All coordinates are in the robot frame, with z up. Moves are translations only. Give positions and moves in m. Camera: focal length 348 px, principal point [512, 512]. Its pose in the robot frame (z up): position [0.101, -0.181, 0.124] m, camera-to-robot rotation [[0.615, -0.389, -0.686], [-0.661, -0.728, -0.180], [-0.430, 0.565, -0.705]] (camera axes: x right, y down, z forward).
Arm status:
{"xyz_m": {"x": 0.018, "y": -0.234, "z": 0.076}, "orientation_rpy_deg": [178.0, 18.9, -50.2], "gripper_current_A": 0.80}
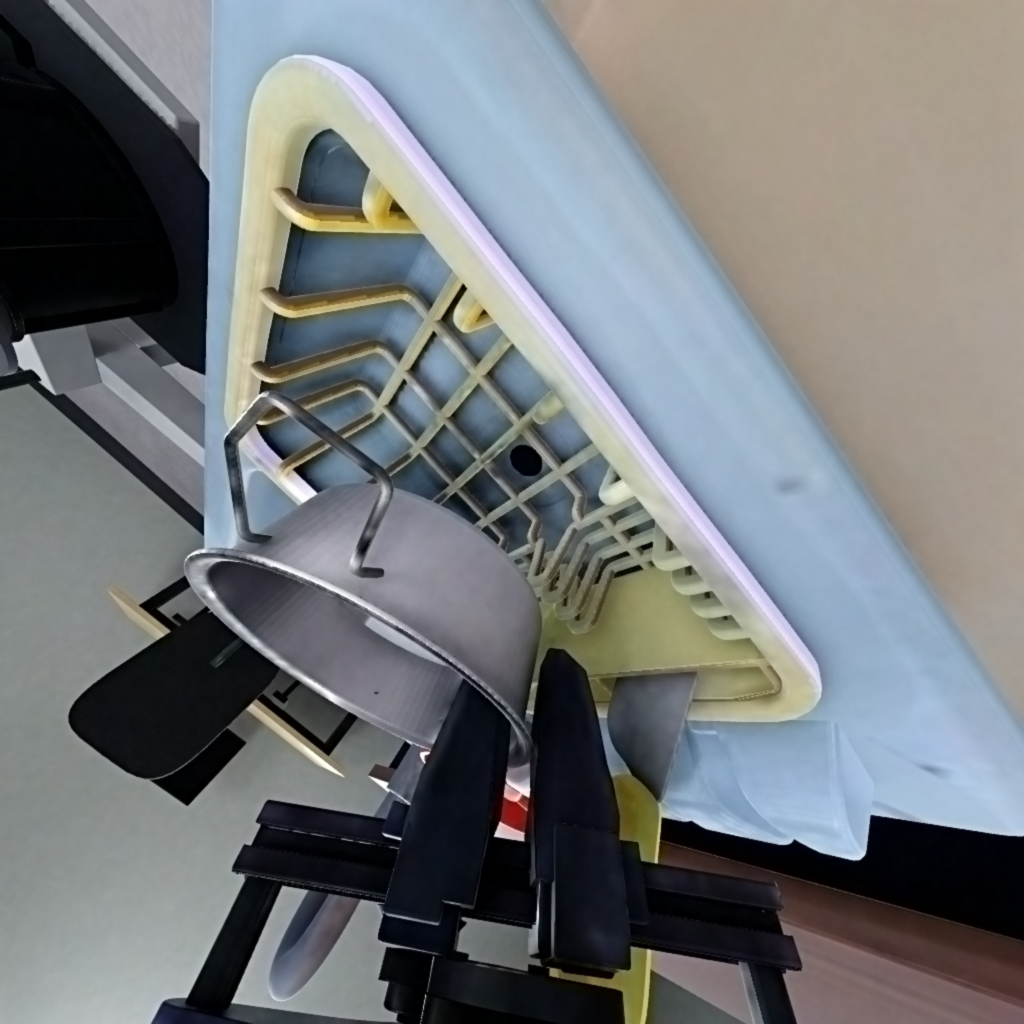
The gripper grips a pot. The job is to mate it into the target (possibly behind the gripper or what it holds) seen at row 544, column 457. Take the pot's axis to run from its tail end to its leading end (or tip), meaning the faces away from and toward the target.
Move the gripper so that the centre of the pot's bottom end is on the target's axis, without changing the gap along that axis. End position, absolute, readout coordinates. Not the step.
{"x": 0.032, "y": -0.232, "z": 0.076}
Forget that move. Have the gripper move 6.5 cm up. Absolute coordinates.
{"x": 0.018, "y": -0.234, "z": 0.141}
